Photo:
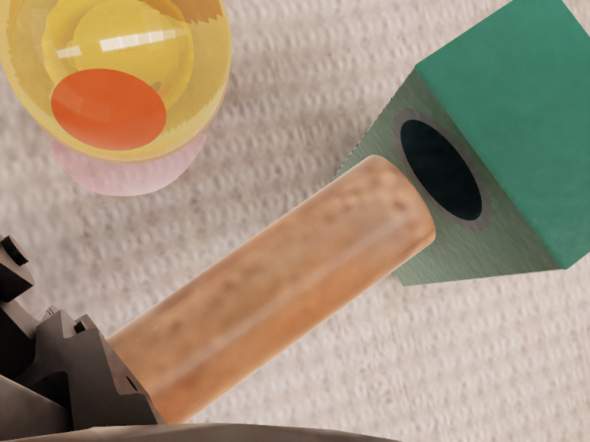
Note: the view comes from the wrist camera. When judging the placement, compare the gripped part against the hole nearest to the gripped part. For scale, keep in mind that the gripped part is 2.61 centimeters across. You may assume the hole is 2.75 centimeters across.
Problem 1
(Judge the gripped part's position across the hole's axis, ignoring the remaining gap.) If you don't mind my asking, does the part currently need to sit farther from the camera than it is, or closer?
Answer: closer
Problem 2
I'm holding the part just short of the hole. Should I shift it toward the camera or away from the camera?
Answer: I should shift it toward the camera.
